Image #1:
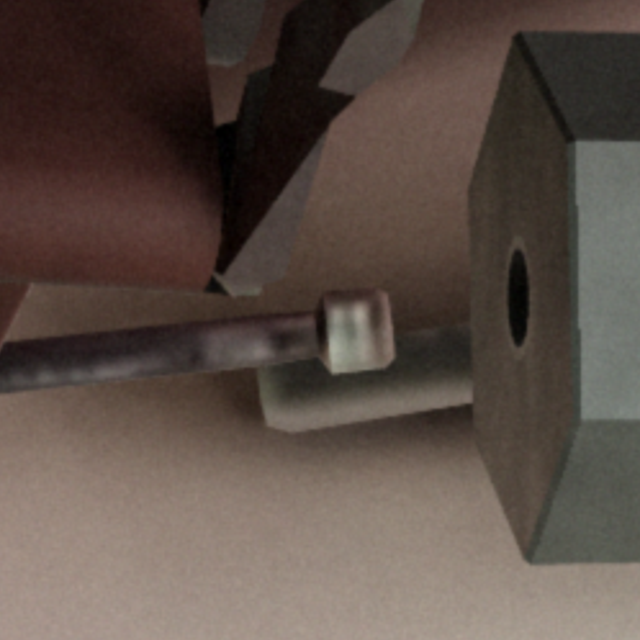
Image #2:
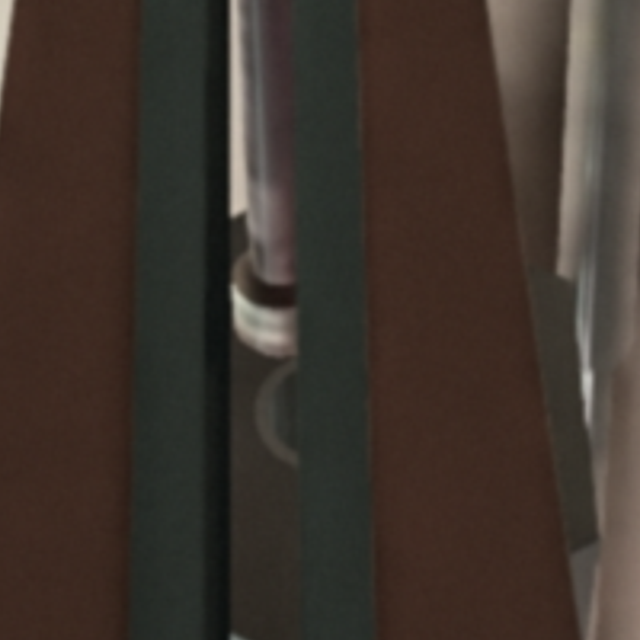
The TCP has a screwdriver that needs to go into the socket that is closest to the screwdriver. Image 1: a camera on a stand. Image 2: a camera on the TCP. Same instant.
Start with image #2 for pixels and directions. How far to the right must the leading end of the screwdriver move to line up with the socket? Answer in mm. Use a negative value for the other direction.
+2.6
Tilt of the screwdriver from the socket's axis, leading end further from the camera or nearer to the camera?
Nearer
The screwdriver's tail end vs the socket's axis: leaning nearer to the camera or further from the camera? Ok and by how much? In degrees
Further, 11°
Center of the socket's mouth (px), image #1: (518, 297)
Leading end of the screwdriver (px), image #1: (390, 325)
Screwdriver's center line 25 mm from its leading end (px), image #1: (68, 361)
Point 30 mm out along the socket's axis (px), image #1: (137, 299)
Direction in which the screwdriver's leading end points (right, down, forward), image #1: [0.99, -0.11, 0.09]
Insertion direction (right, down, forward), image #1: [0.97, -0.02, 0.26]
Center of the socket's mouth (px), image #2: (325, 410)
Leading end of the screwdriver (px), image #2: (283, 328)
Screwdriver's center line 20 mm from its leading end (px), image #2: (274, 98)
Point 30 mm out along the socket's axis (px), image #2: (317, 146)
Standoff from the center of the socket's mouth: 10.5 mm
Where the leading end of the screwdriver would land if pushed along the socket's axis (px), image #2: (287, 412)
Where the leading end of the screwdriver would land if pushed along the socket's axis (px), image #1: (522, 325)
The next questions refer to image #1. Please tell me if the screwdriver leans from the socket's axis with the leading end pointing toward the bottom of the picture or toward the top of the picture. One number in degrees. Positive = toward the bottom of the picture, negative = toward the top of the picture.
-6
